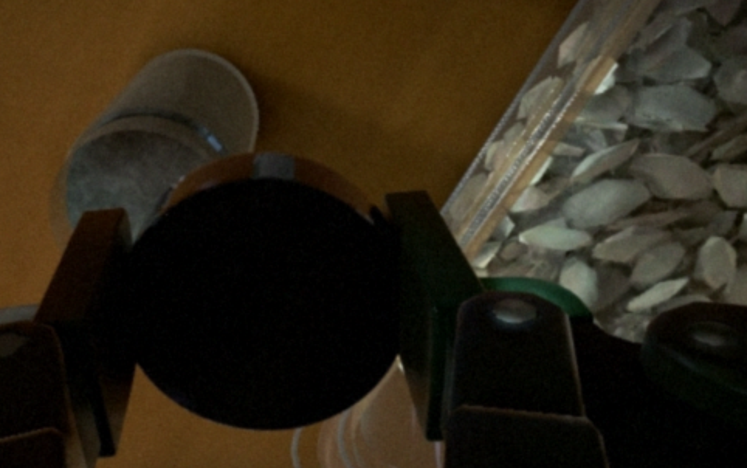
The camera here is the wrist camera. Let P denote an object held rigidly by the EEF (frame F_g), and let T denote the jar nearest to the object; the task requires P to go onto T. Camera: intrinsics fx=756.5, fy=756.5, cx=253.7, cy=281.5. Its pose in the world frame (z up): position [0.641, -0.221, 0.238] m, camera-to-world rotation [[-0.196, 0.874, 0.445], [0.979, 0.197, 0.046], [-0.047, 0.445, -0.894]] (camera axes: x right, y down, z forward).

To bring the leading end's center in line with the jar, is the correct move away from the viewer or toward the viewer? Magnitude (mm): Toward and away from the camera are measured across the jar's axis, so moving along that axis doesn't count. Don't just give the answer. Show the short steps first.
Leading end at [265, 279], jar at [148, 207]
Gap along the axis ≈ 41.9 mm
Pushed straight on, it lands at [271, 193]
Its miss has a component of 47.9 px toward the viewer
Scale that way ≈ 4.27 px/mm
Offset = 47.9 / 4.27 = 11.2 mm
Answer: Away, 11.2 mm
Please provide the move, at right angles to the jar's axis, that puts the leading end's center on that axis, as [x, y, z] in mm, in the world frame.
[8.9, -26.1, 0.0]
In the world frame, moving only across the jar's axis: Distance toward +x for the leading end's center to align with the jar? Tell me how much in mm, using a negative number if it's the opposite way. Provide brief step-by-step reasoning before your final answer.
Move to the right ≈ -25.2 mm, along [0.09, 1.00, 0.00]
Move away from the viewer ≈ 11.2 mm, along [1.00, -0.09, 0.00]
x: -25.2 × 0.09 + 11.2 × 1.0 = 8.9 mm
Answer: 8.9
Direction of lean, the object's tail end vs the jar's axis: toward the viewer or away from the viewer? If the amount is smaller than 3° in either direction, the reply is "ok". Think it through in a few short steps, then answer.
Leading end at [265, 279]
10 mm back along its center line: [262, 308]
If it were straight, that would be at [263, 307]
The difference has a component of 1.5 px away from the viewer
At about 5.68 px/mm, that's 1.5 / 5.68 = 0.3 mm
Its tail end leans asin(0.3 / 10) = 2° that way, so its leading end points toward the viewer
Answer: ok
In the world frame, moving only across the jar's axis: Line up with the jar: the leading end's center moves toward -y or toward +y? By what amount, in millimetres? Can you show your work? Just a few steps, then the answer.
Move to the right ≈ -25.2 mm, along [0.09, 1.00, 0.00]
Move away from the viewer ≈ 11.2 mm, along [1.00, -0.09, 0.00]
y: -25.2 × 1.0 + 11.2 × -0.09 = -26.2 mm
Answer: -y, 26.2 mm
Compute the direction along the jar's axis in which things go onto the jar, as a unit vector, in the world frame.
[0.00, 0.00, -1.00]
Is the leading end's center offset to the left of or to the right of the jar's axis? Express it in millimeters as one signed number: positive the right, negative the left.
25.2
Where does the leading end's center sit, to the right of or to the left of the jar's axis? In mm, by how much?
Right, 25.2 mm
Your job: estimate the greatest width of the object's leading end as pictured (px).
266 px
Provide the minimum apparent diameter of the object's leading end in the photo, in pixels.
235 px
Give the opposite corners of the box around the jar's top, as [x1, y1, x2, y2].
[65, 126, 229, 280]
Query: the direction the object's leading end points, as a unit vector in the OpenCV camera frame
[0.05, -0.47, 0.88]
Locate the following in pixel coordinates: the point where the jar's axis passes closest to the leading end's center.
[105, 294]
